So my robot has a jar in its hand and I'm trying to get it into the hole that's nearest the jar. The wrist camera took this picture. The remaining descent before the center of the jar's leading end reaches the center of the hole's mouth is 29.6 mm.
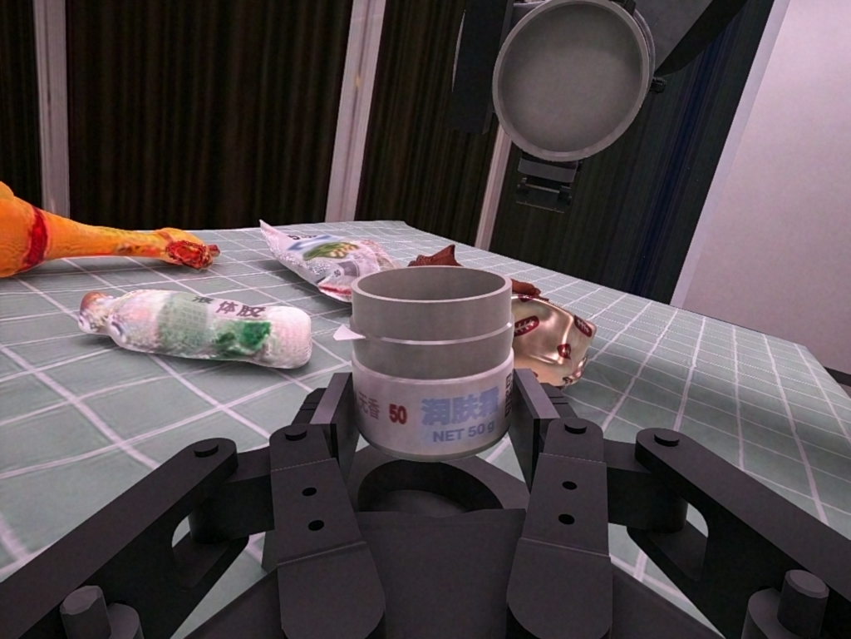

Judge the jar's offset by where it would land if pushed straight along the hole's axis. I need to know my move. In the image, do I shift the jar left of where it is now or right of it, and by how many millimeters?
Right of it, 6.3 mm

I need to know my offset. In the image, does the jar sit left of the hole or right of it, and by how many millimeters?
Left of it, 6.3 mm

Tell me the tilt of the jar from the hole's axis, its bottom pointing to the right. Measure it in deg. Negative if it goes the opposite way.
13

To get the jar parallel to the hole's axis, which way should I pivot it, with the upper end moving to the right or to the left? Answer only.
right
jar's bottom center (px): [433, 423]
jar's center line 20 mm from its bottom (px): [432, 364]
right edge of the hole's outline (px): [507, 525]
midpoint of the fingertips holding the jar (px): [433, 403]
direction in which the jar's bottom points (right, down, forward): [0.02, 0.95, 0.30]
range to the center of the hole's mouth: 17.3 cm
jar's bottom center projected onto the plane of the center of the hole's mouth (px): [415, 499]
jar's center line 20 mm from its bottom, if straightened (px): [447, 366]
